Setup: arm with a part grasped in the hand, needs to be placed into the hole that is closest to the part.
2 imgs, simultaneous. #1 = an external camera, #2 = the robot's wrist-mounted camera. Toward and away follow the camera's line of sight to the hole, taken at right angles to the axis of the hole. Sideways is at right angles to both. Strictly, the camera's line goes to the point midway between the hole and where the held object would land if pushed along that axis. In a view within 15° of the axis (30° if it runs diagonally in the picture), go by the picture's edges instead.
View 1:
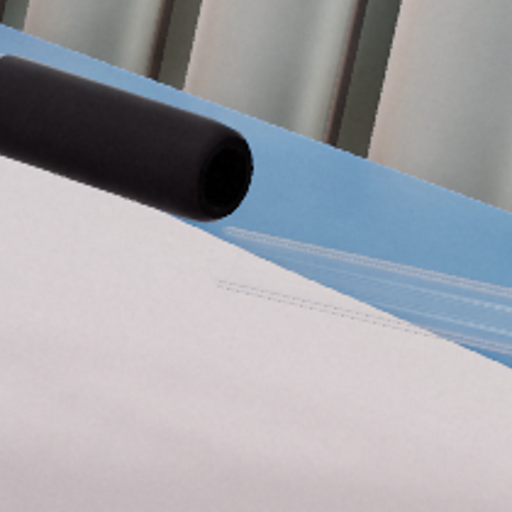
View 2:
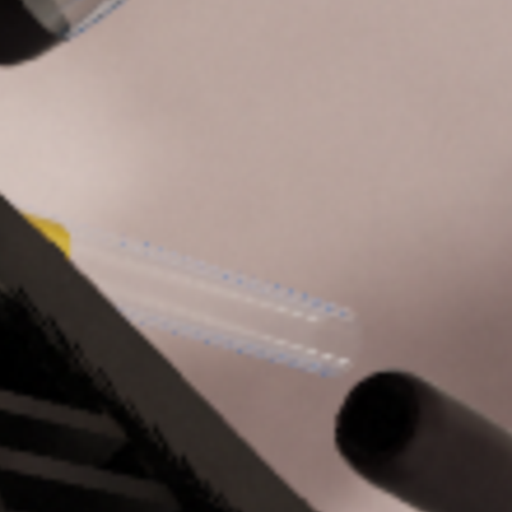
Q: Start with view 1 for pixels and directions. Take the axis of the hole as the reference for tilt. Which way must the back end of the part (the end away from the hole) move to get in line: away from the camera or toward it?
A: Toward it

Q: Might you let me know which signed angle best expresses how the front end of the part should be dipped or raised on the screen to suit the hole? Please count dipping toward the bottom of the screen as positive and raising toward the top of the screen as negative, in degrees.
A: -8.7°

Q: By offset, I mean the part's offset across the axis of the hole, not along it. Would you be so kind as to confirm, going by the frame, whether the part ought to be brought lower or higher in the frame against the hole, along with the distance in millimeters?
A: Higher, 6.7 mm

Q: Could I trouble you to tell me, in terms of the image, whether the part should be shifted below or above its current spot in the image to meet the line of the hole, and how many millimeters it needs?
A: Above, 6.7 mm
